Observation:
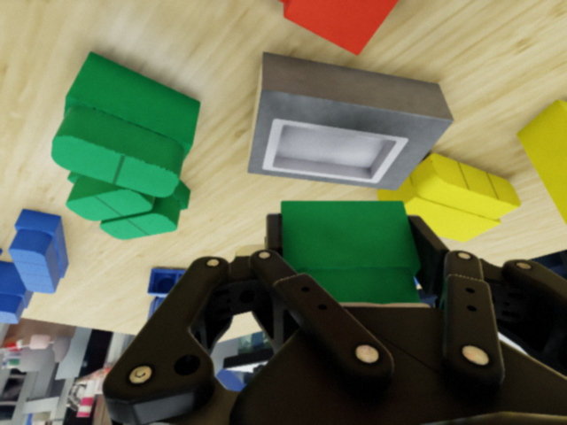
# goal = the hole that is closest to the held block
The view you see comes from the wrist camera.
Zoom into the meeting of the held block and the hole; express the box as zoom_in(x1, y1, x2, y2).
zoom_in(210, 60, 470, 320)
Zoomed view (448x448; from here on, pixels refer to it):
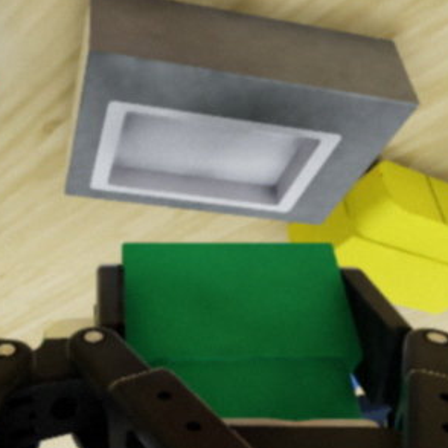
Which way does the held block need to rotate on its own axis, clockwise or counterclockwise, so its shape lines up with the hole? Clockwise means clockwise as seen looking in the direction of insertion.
clockwise
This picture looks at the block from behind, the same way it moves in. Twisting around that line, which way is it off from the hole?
Counterclockwise.
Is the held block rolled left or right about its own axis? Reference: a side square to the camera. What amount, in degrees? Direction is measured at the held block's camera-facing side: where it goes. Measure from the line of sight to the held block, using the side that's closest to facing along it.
right, 13°
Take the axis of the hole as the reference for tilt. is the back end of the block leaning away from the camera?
no
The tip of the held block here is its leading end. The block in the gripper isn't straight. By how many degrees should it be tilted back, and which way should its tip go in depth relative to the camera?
4°, tip toward the camera
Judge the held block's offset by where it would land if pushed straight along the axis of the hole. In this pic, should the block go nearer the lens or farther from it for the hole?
Nearer
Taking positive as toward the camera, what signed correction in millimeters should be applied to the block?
+3.1 mm
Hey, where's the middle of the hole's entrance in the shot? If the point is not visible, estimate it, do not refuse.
x=209, y=163
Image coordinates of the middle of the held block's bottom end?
x=220, y=272
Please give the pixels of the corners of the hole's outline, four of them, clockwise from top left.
x=125, y=110, x=322, y=139, x=277, y=206, x=106, y=184
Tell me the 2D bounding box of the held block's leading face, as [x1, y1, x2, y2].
[121, 241, 333, 299]
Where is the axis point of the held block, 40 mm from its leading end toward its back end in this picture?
x=236, y=391
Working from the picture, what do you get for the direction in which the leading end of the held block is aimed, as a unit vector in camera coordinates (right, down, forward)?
[-0.01, -0.80, 0.60]
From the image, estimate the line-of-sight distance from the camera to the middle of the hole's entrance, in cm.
20.5 cm
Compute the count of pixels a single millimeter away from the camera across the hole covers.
1.9
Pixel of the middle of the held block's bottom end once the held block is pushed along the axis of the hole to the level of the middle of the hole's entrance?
x=208, y=169
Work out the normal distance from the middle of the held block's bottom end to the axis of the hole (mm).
3.2 mm
